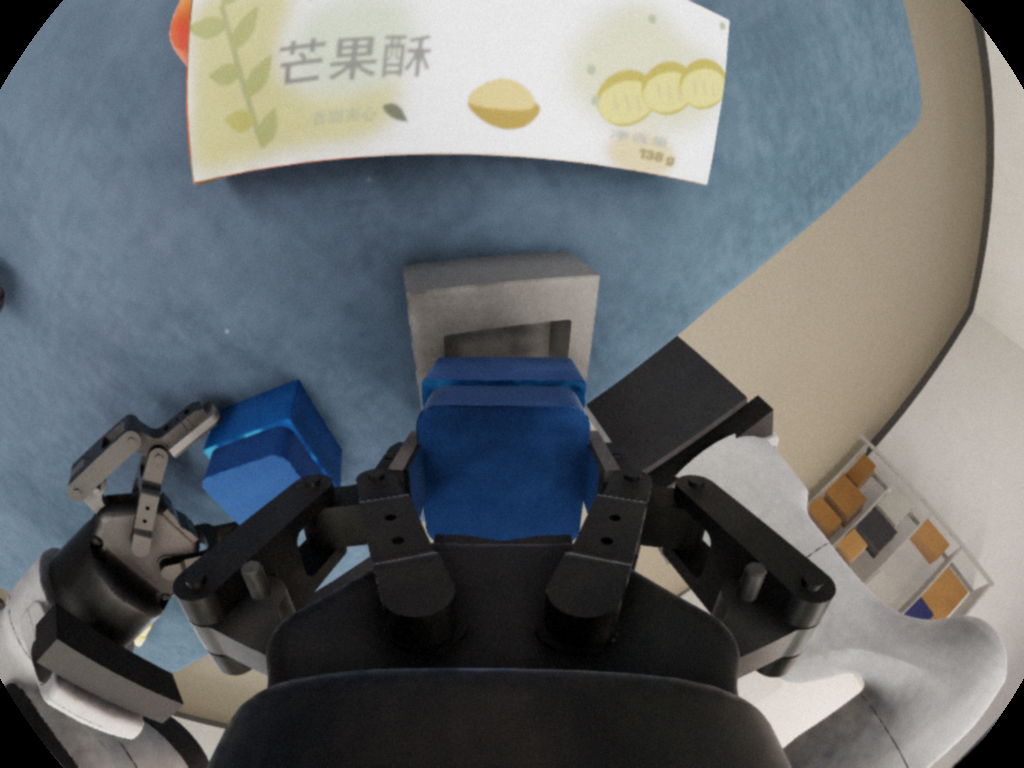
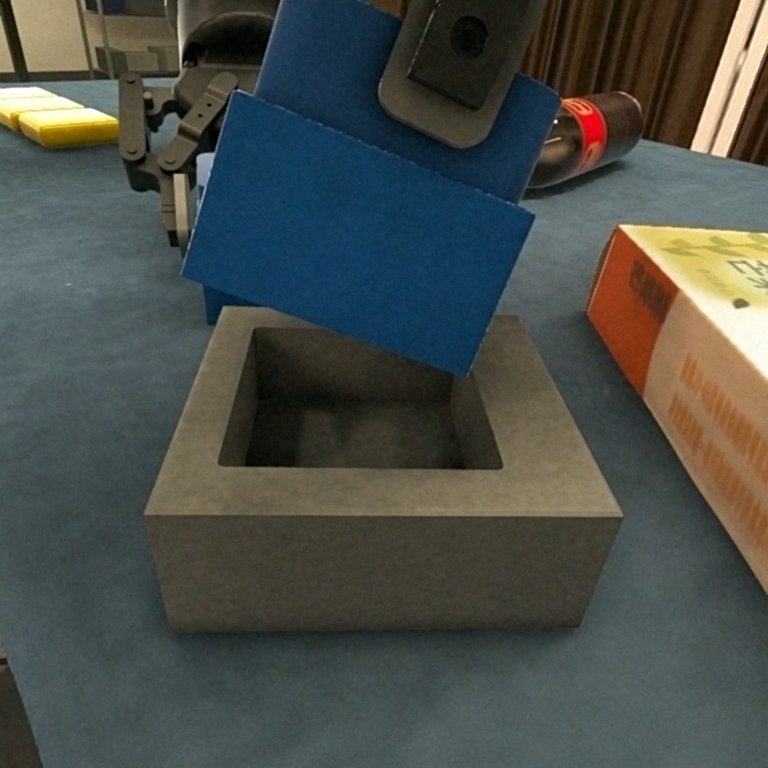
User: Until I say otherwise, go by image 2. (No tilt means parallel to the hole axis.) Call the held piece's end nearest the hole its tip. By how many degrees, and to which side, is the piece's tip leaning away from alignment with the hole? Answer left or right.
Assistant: 18 degrees, left
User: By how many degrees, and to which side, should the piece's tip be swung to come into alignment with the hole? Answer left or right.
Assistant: 18 degrees, right
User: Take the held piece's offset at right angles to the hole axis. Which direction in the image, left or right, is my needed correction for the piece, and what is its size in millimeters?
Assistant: Right, 8 mm
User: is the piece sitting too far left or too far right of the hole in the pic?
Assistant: too far left
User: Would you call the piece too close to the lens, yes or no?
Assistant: No
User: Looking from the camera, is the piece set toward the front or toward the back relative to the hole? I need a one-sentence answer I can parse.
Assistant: It is set toward the back.
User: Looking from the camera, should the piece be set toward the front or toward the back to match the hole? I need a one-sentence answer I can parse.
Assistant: It should be set toward the front.
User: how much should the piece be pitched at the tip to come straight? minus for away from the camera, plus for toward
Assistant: -16°
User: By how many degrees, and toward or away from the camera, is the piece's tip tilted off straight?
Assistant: 16 degrees, toward the camera.
